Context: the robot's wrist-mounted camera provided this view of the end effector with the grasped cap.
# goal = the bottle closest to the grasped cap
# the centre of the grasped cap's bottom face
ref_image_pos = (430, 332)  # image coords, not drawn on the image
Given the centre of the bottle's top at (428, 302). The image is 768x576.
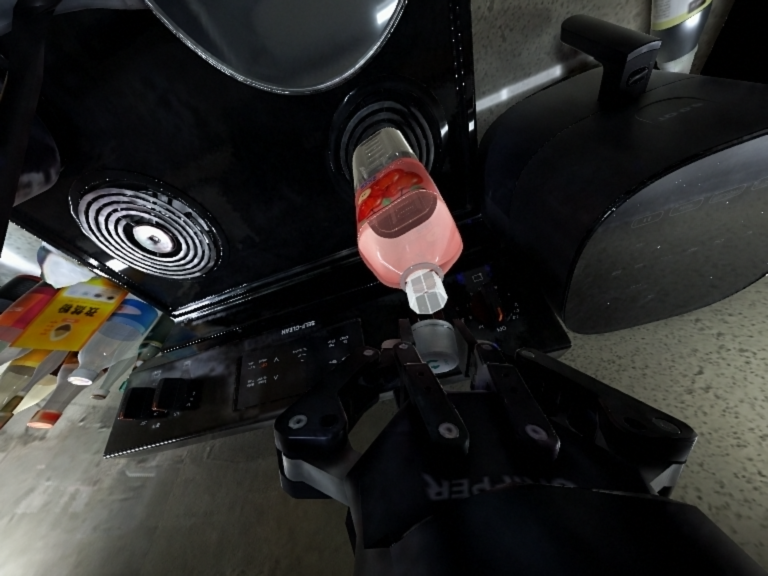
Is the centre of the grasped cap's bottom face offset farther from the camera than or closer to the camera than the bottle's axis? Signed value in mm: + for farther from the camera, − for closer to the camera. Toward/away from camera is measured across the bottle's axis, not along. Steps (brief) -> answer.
Leading end at (430, 332), bottle at (428, 302)
Gap along the axis ≈ 14.0 mm
Pushed straight on, it lands at (425, 316)
Its miss has a component of 12.2 px farther from the camera
Scale that way ≈ 0.86 px/mm
Offset = 12.2 / 0.86 = 14.2 mm
=> 14.2
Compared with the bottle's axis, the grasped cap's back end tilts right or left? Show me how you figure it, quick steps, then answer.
Leading end at (430, 332)
20 mm back along its center line: (434, 359)
If it were straight, that would be at (438, 358)
The difference has a component of 3.5 px left
At about 1.6 px/mm, that's 3.5 / 1.6 = 2.2 mm
Its back end leans asin(2.2 / 20) = 6° that way, so its leading end points right
=> left
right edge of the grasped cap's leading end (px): (453, 328)
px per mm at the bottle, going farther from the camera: 0.9
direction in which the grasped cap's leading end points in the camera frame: [0.00, -0.73, 0.69]
